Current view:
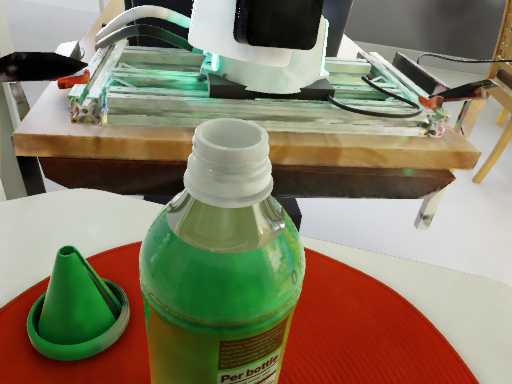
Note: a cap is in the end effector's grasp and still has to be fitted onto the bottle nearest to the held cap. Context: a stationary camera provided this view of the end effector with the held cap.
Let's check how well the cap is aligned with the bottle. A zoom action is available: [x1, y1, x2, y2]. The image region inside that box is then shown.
[110, 10, 350, 250]
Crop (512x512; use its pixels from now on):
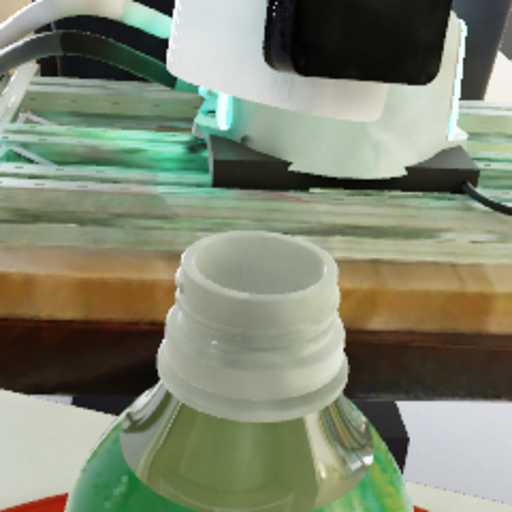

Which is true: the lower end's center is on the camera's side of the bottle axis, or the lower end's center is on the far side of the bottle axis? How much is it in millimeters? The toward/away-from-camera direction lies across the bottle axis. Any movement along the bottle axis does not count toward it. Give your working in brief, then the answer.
Lower end at [273, 95], bottle at [259, 262]
Gap along the axis ≈ 27.8 mm
Pushed straight on, it lands at [261, 274]
Its miss has a component of 11.8 px towards the camera
Scale that way ≈ 2.83 px/mm
Offset = 11.8 / 2.83 = 4.2 mm
Final answer: 4.2 mm to the camera's side

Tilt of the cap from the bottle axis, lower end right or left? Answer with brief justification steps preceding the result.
Lower end at [273, 95]
10 mm back along its center line: [288, 20]
If it were straight, that would be at [279, 20]
The difference has a component of 9.9 px right
At about 7.46 px/mm, that's 9.9 / 7.46 = 1.3 mm
Its tail end leans asin(1.3 / 10) = 7° that way, so its lower end points left
Final answer: left

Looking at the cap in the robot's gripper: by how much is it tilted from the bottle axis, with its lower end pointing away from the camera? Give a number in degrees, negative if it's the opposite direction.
-11
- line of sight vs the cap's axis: 85°
